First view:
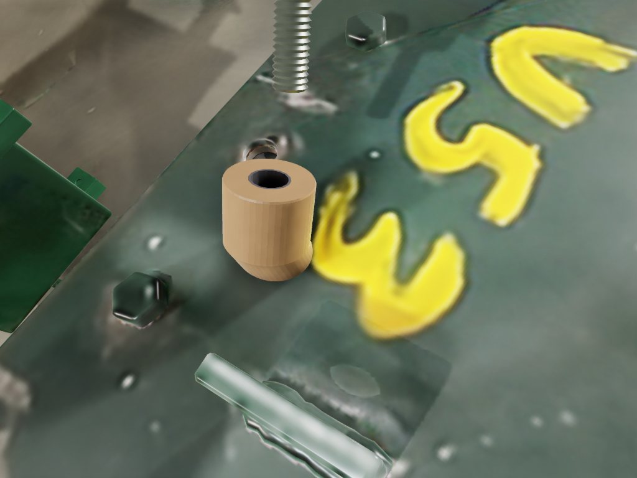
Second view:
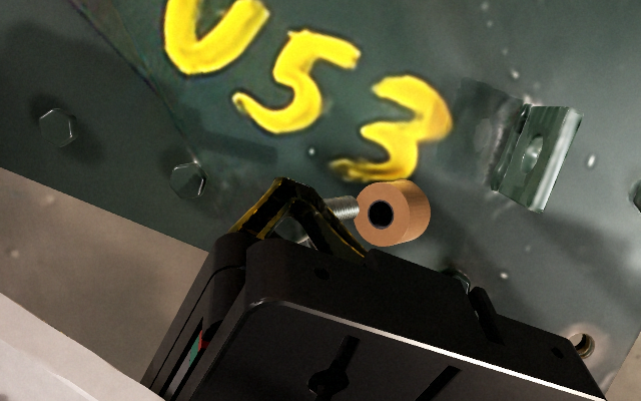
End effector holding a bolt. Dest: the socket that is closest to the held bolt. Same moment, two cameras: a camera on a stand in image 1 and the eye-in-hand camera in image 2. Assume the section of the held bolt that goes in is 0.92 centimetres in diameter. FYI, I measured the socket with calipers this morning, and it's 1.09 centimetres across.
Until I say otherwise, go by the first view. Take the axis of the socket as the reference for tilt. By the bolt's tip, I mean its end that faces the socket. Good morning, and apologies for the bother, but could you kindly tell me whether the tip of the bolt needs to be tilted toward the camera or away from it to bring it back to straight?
Away
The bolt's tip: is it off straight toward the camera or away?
Toward, by 5°.
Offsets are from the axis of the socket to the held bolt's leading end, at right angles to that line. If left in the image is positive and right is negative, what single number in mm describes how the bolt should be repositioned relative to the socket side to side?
+4.1 mm
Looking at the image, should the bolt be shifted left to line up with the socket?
Yes
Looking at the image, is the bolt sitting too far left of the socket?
No
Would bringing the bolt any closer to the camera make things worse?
Yes
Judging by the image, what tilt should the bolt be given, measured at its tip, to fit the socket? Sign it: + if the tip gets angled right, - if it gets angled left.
-2°
